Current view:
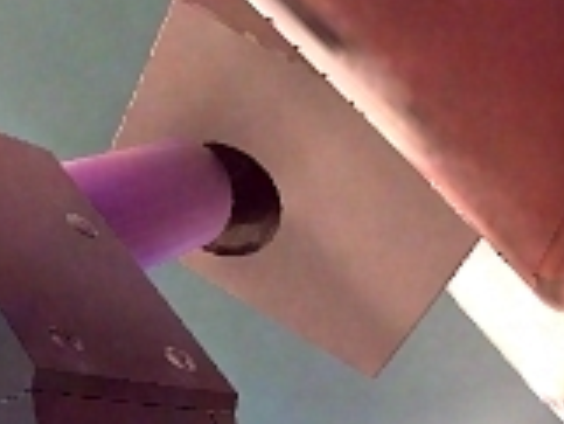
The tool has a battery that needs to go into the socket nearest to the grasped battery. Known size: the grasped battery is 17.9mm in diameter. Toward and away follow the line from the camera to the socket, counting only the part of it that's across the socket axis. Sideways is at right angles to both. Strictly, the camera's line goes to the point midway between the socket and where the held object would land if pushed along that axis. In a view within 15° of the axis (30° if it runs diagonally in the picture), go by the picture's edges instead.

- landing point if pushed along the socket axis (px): [197, 177]

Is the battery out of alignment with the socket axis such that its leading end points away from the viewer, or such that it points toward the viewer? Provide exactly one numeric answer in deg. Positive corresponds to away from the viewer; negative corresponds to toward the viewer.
14

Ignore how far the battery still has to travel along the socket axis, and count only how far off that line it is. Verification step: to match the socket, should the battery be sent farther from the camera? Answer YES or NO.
YES

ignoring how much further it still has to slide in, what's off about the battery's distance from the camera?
it's too close

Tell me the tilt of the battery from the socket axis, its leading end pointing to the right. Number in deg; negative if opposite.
16
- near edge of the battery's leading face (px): [218, 153]
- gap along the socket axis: 5.4 mm
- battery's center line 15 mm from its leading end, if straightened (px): [145, 242]
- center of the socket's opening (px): [219, 200]
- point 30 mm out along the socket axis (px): [142, 304]
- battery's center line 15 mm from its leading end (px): [137, 208]
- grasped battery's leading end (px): [184, 193]
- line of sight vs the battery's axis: 30°
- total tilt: 21°
